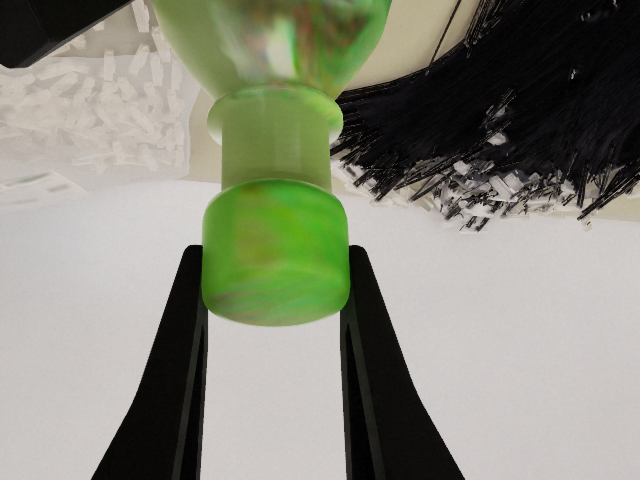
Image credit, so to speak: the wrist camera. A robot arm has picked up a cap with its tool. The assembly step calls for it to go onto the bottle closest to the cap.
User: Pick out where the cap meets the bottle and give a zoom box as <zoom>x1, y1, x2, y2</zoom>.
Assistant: <zoom>150, 70, 440, 360</zoom>
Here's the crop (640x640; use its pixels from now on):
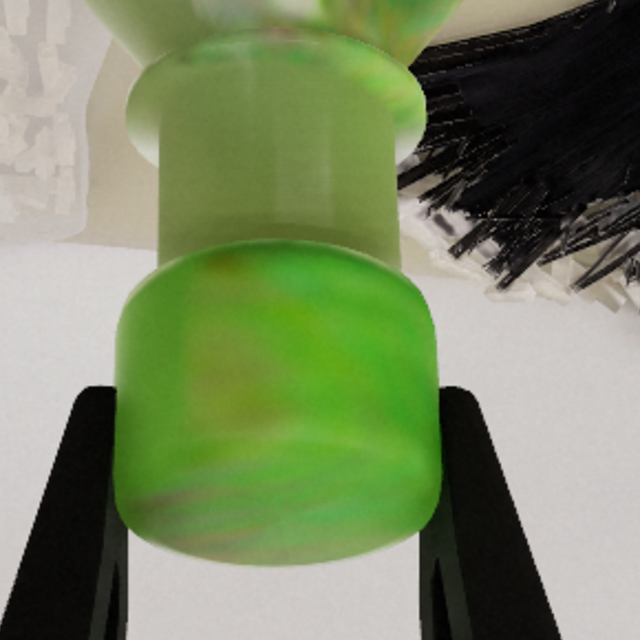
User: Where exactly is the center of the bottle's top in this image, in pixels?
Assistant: (280, 274)
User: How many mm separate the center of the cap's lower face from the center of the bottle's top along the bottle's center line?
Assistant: 7.3 mm
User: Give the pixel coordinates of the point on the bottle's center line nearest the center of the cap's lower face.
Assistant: (280, 343)
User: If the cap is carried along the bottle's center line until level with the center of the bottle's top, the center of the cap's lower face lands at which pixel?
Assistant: (276, 259)
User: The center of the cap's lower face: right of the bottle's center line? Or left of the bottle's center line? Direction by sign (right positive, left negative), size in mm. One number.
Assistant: -0.4
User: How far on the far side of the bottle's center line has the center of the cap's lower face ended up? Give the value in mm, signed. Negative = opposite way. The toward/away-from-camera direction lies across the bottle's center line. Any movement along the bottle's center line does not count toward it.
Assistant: -3.7
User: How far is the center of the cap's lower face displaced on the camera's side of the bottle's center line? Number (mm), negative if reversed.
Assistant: +3.7
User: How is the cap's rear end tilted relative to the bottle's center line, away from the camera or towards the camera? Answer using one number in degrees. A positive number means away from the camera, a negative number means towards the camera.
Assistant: -10
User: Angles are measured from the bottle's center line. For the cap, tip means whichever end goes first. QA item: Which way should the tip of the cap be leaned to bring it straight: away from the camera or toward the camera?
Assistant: The tip should be leaned 10° toward the camera.
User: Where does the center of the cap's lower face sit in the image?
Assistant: (276, 328)
